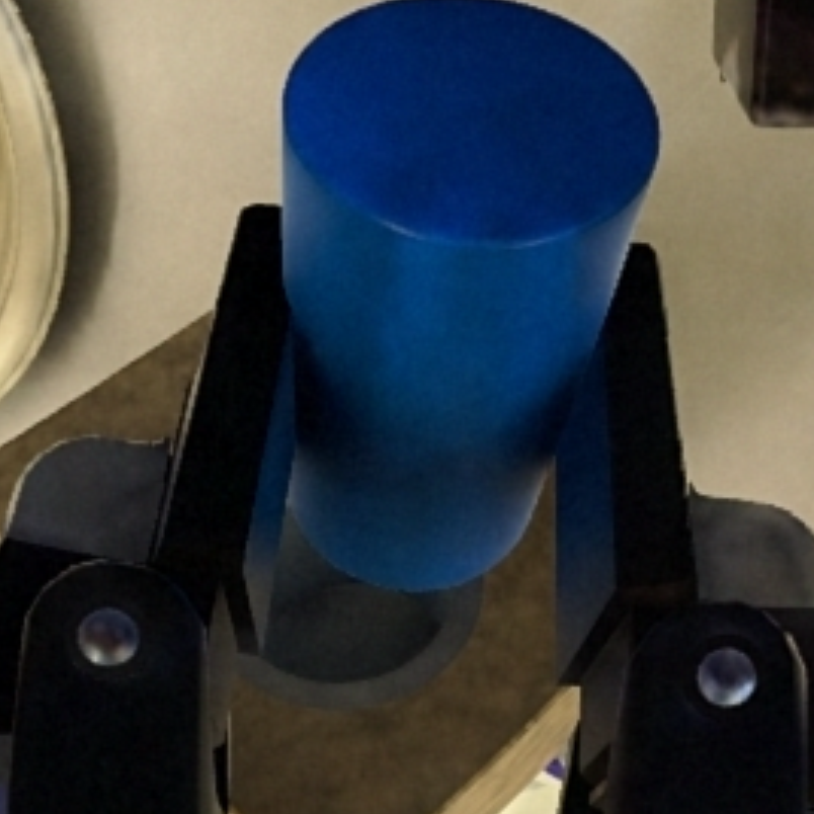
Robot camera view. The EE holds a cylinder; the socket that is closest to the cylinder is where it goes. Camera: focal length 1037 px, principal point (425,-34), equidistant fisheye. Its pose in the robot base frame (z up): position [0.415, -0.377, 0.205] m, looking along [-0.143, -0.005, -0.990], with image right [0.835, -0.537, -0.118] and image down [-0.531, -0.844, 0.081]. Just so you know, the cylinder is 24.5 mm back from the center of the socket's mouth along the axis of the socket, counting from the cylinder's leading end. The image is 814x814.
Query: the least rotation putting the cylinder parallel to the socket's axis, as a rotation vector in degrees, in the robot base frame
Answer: [-2, -2, 5]
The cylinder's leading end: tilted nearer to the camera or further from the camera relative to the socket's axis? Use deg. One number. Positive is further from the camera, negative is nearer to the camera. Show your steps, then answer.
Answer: Leading end at (411,482)
50 mm back along its center line: (457,190)
If it were straight, that would be at (394,176)
The difference has a component of 18.3 px nearer to the camera
At about 8.4 px/mm, that's 18.3 / 8.4 = 2.2 mm
Its back end leans asin(2.2 / 50) = 3° that way, so its leading end points further from the camera
Answer: 3
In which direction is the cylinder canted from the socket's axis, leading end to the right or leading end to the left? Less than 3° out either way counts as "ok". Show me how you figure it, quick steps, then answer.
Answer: Leading end at (411,482)
50 mm back along its center line: (457,190)
If it were straight, that would be at (394,176)
The difference has a component of 59.6 px to the right
At about 12.15 px/mm, that's 59.6 / 12.15 = 4.9 mm
Its back end leans asin(4.9 / 50) = 6° that way, so its leading end points to the left
Answer: left
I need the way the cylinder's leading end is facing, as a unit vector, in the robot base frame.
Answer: [-0.59, -0.66, -0.46]
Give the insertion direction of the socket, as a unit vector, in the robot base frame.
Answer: [-0.51, -0.73, -0.45]
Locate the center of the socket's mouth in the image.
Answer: (338,578)
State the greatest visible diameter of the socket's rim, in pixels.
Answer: 232 px
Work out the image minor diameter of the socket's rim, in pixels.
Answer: 199 px
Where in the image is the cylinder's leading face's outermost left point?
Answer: (286,489)
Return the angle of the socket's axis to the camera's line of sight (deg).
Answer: 25°
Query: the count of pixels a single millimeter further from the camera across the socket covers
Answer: 6.4
